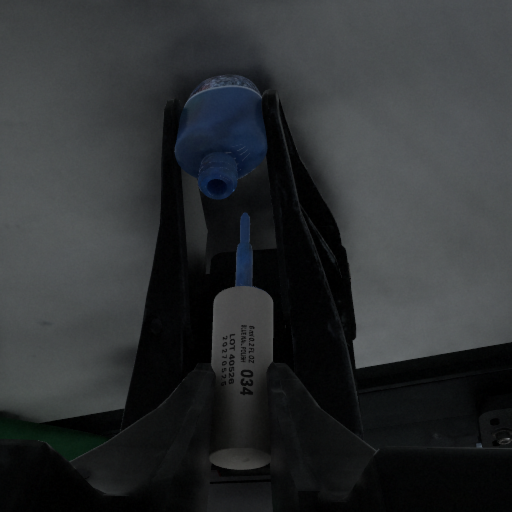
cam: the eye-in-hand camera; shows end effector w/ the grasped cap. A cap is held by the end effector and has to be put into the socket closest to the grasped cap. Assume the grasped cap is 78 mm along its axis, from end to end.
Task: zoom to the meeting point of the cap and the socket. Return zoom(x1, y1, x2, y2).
zoom(160, 160, 310, 310)
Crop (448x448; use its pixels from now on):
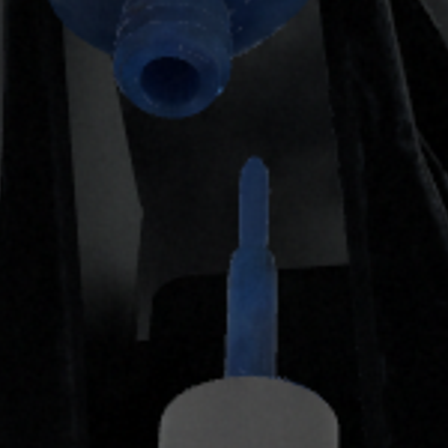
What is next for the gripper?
Tilt the cap's rear end 4° nearer to the camera, pivoting on its leading end. Move the cap 9.5 mm to the left and 5.5 mm nearer to the camera. Then guide it straight in.
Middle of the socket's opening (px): (170, 81)
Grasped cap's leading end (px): (254, 161)
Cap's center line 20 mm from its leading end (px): (251, 308)
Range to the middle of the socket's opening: 17.7 cm
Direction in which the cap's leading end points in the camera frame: [0.00, -0.77, 0.63]
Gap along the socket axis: 5.8 mm
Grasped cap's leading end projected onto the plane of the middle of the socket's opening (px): (256, 125)
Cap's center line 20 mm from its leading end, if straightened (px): (251, 299)
